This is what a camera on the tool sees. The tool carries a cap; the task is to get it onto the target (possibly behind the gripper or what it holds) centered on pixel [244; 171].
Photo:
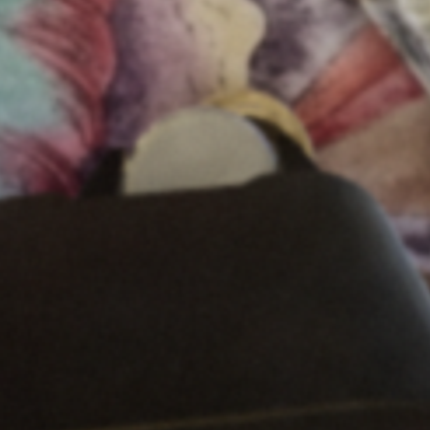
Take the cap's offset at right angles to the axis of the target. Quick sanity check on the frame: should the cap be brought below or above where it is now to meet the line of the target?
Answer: Above
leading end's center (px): [202, 180]
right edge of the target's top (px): [308, 170]
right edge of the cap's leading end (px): [278, 179]
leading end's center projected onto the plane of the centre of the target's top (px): [202, 178]
